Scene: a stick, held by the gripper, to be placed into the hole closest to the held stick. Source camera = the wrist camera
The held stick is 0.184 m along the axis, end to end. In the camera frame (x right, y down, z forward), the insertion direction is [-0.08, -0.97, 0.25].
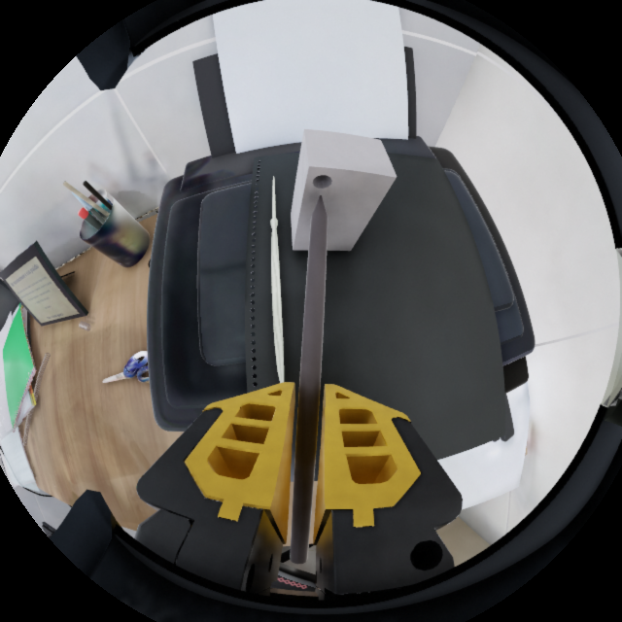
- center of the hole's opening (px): (322, 181)
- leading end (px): (320, 195)
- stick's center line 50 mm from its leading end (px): (315, 282)
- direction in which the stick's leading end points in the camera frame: [0.06, -0.97, 0.25]
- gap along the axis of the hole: 1.6 mm
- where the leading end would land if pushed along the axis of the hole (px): (320, 193)

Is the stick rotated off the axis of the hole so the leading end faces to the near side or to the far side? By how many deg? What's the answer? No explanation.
far side, 1°

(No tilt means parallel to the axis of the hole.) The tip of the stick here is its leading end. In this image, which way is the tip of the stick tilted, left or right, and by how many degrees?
Right, 8 degrees

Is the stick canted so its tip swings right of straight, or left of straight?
Right

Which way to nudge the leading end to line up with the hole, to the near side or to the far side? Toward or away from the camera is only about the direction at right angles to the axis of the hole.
near side

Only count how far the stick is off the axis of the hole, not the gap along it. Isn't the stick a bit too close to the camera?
No
